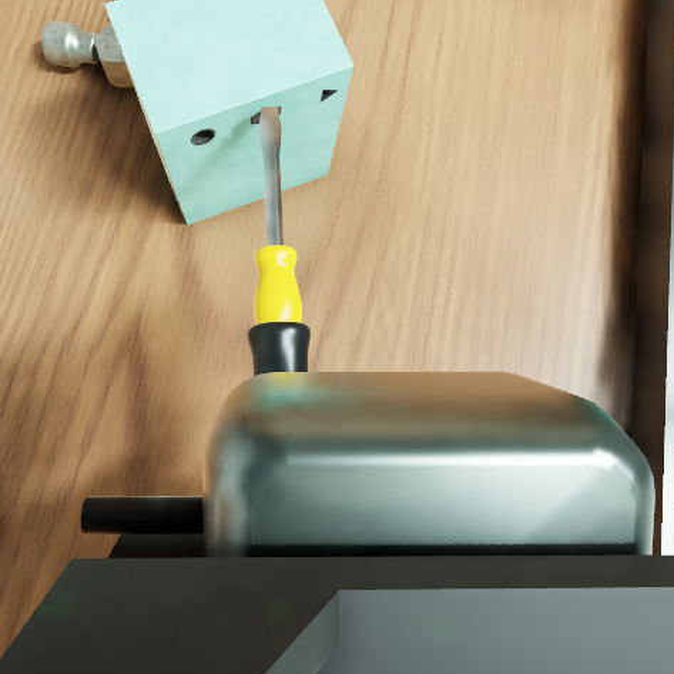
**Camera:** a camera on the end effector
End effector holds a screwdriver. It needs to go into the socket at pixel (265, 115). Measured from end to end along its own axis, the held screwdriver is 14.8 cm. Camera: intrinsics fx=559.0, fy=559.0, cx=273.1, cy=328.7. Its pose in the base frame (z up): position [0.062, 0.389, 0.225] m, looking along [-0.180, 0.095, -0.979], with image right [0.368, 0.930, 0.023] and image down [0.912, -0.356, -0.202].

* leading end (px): (269, 107)
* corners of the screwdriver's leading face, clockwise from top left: (260, 106), (278, 106), (278, 108), (260, 108)
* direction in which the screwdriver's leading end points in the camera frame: [-0.04, -0.98, 0.18]
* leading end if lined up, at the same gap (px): (270, 125)
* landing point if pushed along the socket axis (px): (264, 97)
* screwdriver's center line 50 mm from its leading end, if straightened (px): (332, 253)
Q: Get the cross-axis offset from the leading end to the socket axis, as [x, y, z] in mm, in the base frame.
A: [0.0, 0.5, -10.0]
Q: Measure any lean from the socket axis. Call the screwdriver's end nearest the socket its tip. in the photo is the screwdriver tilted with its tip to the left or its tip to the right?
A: right
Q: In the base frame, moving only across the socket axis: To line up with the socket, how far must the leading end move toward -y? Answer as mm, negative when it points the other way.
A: -0.5
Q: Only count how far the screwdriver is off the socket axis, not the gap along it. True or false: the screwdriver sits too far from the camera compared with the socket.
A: False
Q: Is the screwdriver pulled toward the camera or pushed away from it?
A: pulled
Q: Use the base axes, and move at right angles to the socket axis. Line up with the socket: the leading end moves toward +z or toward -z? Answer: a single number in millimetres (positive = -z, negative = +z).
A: 10.0
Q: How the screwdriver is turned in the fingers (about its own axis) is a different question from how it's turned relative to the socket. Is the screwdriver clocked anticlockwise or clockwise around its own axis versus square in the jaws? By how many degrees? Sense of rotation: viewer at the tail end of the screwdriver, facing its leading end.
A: Unclear from this view: probably between 19.0° clockwise and 11.0° anticlockwise. A closer look or another angle would help.
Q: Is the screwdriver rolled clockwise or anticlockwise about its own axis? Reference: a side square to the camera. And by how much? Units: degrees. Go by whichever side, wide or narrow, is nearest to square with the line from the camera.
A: Unclear from this view: somewhere between 22.0° clockwise and 8.0° anticlockwise. A closer look or another angle would help.
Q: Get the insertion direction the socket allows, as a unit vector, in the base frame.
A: [-1.00, 0.00, 0.00]
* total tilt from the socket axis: 19.5°
